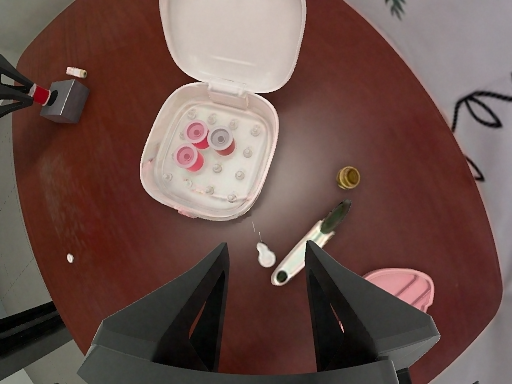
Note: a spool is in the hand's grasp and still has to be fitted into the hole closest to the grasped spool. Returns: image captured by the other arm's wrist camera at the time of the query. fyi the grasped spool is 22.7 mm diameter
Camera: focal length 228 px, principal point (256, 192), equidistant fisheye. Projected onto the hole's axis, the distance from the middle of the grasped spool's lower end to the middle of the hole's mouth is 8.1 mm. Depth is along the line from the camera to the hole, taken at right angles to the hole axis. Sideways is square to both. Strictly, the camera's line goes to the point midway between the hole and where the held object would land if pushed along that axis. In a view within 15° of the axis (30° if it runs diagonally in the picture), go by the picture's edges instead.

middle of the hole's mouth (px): (52, 98)
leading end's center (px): (46, 98)
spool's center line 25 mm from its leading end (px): (32, 92)
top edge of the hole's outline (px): (56, 89)
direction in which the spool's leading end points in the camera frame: [0.20, 0.07, 0.98]
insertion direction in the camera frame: [0.05, 0.09, 1.00]
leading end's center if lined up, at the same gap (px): (48, 95)
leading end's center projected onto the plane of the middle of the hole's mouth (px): (50, 100)
